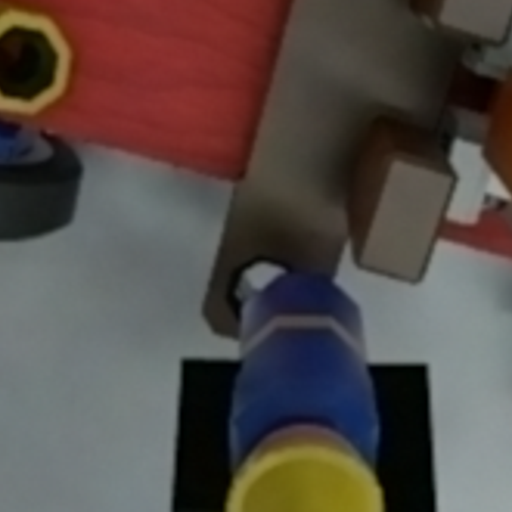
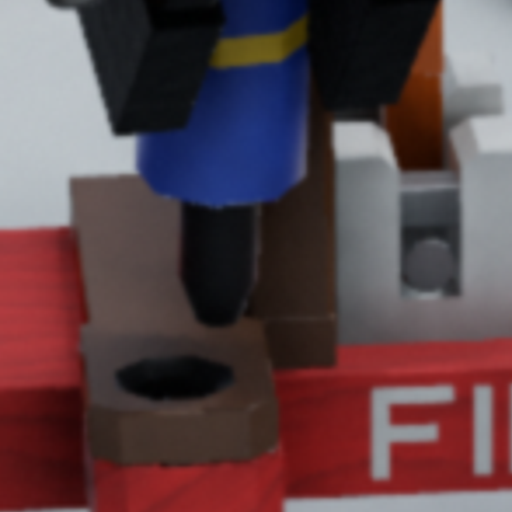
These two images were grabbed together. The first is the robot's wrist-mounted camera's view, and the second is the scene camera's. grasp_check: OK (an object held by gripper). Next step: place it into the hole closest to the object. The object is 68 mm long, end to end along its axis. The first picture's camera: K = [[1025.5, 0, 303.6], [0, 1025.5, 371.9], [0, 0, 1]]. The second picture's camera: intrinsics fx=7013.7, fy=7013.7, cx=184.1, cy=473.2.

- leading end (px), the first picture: (301, 284)
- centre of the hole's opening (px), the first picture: (264, 294)
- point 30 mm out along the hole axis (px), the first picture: (254, 368)
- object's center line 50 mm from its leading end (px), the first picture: (303, 453)
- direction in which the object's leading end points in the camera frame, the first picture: [-0.01, -0.44, 0.90]
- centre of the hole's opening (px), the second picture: (174, 378)
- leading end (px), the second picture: (217, 320)
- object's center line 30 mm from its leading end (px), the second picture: (222, 45)
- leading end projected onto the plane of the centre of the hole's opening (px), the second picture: (218, 360)
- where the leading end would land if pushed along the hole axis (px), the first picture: (301, 275)
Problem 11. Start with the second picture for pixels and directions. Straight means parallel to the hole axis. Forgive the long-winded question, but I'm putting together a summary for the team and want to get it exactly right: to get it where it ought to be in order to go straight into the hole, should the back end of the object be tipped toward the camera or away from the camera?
Away
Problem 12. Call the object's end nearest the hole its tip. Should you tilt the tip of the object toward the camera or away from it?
toward
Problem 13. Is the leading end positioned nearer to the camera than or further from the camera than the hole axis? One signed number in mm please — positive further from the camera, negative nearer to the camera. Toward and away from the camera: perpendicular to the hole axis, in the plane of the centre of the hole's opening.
4.9
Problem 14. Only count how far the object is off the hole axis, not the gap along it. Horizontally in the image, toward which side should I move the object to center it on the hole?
The left.
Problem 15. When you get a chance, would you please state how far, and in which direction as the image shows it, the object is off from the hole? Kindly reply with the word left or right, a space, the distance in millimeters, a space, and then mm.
right 4.4 mm
